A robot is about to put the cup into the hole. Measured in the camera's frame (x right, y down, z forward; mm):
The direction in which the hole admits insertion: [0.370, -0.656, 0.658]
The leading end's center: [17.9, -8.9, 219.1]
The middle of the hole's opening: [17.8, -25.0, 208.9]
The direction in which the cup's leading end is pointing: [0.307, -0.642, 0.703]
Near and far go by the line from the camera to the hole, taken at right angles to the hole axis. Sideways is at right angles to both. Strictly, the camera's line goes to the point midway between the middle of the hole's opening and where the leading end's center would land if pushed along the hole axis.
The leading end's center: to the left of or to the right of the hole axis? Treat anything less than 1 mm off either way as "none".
Right
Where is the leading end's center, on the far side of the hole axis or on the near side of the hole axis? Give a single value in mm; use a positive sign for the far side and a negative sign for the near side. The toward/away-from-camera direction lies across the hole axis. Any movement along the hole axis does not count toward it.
17
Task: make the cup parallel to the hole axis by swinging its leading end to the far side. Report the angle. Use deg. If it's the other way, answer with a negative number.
-3
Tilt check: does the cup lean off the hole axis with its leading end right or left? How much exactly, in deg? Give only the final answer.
3° left
